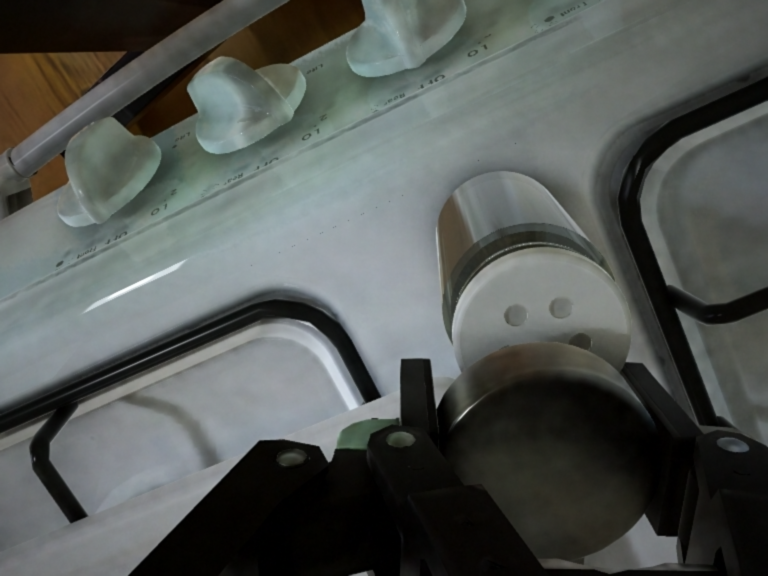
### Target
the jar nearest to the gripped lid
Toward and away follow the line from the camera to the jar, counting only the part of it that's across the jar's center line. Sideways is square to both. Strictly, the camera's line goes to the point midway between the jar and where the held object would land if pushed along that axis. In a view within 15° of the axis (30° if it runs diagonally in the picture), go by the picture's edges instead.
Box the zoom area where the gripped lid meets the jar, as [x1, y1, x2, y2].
[310, 146, 740, 576]
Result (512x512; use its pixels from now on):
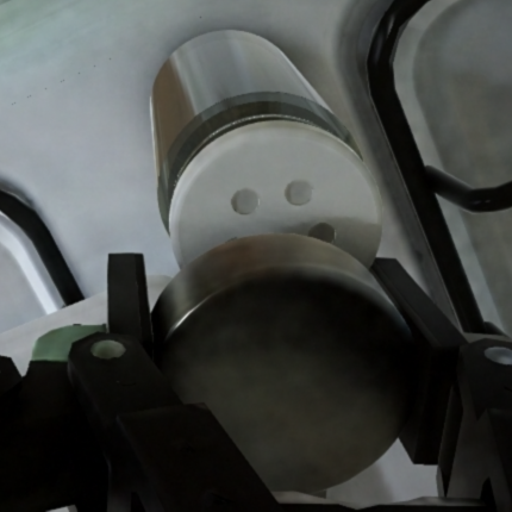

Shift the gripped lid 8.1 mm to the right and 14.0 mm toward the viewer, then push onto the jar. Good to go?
Not yet. Swing the gripped lid's back end 2.9° to the left, pivoting on its leading end. Then make that move, and slide it straight on.
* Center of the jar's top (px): (276, 230)
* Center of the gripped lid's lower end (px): (267, 345)
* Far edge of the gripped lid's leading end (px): (300, 442)
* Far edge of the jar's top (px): (305, 320)
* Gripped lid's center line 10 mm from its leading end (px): (279, 377)
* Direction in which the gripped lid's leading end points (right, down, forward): [0.00, -0.33, 0.94]
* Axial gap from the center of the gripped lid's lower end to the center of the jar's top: 13.7 mm
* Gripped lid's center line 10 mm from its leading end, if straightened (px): (276, 376)
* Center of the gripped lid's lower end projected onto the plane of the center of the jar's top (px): (256, 307)
